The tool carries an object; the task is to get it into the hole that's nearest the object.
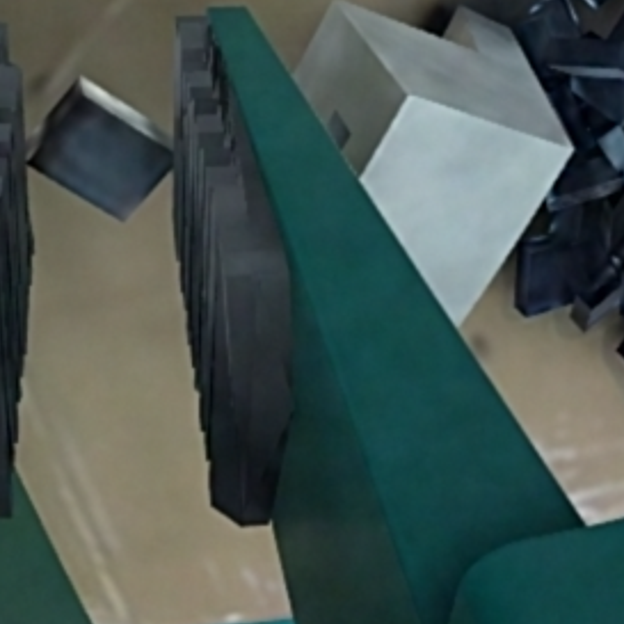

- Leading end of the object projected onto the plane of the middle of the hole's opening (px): (298, 224)
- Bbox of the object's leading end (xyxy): [119, 136, 182, 223]
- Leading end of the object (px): (149, 179)
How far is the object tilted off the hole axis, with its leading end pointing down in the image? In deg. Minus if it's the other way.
13
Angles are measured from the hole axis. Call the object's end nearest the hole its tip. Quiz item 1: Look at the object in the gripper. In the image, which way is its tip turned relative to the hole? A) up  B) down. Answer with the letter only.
B
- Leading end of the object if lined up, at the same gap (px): (172, 114)
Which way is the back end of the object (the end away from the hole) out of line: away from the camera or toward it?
Toward it
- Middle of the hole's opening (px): (319, 162)
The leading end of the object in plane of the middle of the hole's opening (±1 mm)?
No
